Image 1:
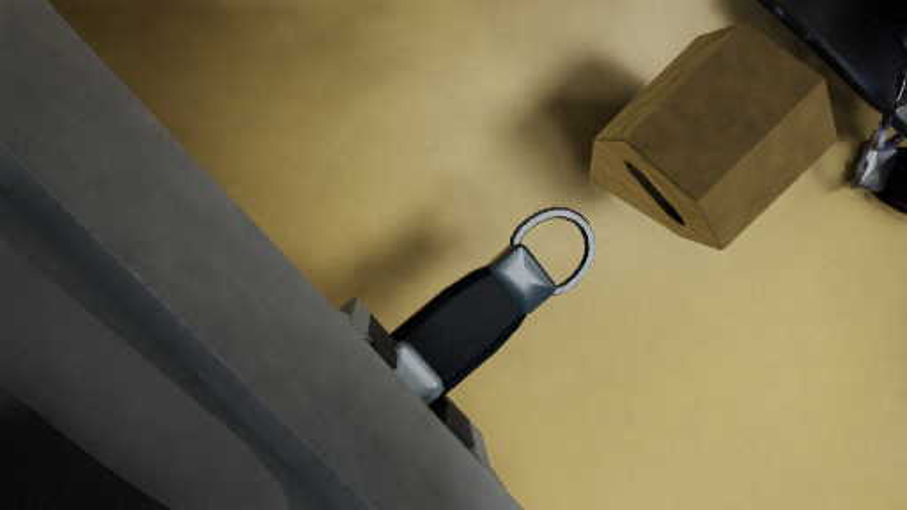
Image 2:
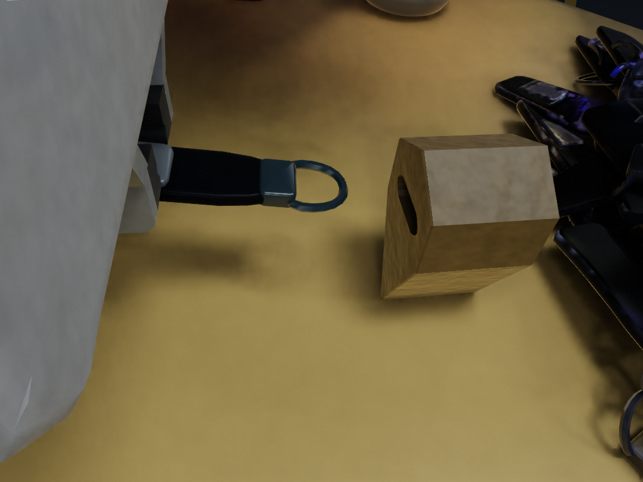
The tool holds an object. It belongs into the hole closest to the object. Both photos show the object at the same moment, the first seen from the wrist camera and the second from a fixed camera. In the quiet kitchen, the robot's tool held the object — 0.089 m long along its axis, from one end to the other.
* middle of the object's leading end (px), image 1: [588, 221]
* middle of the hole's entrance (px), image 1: [654, 193]
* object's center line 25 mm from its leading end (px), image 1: [509, 287]
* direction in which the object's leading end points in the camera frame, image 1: [0.77, -0.64, 0.05]
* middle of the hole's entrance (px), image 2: [406, 204]
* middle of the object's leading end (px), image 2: [348, 189]
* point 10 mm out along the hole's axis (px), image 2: [374, 206]
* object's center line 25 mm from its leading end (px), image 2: [264, 181]
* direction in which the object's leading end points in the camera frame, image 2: [0.99, 0.07, 0.15]
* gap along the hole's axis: 16.5 mm
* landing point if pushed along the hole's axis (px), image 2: [401, 186]
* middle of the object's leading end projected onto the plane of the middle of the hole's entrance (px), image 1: [637, 173]
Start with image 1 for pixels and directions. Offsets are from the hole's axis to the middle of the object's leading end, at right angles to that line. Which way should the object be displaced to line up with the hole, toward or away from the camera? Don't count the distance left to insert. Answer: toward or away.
away
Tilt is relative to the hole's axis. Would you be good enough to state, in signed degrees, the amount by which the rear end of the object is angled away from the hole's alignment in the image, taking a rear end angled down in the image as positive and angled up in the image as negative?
-4°
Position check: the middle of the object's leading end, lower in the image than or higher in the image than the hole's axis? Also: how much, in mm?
6.4 mm higher
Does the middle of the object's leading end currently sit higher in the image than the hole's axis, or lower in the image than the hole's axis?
higher
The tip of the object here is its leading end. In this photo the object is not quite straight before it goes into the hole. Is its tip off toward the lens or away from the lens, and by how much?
Away from the lens, 7°
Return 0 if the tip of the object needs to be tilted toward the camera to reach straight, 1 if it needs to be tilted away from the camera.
0
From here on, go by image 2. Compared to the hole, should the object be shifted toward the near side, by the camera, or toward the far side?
Toward the near side, 4.4 mm.
